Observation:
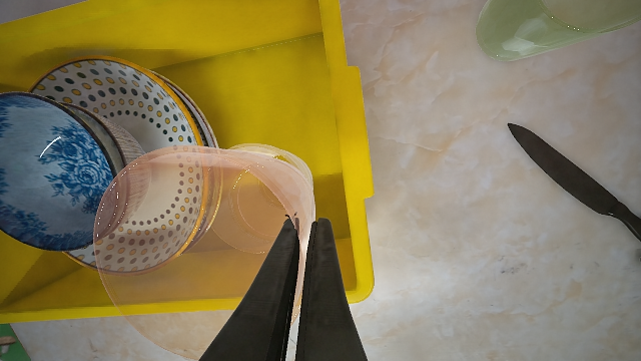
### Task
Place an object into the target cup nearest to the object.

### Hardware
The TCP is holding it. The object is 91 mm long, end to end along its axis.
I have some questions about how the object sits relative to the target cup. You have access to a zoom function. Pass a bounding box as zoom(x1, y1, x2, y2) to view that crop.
zoom(140, 70, 390, 320)
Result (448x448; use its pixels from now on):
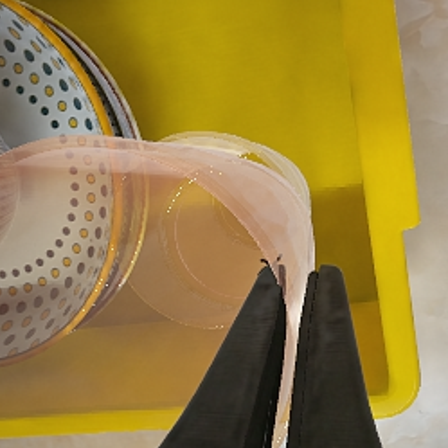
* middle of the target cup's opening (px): [203, 233]
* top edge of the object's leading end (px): [235, 158]
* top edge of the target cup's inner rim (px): [199, 135]
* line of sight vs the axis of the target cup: 26 degrees
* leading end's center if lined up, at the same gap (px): [200, 235]
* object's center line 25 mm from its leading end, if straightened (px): [215, 252]
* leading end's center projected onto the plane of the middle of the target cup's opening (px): [240, 234]
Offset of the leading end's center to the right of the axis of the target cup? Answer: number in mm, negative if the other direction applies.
16
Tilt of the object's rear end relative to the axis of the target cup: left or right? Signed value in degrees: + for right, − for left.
0
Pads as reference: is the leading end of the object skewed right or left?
right
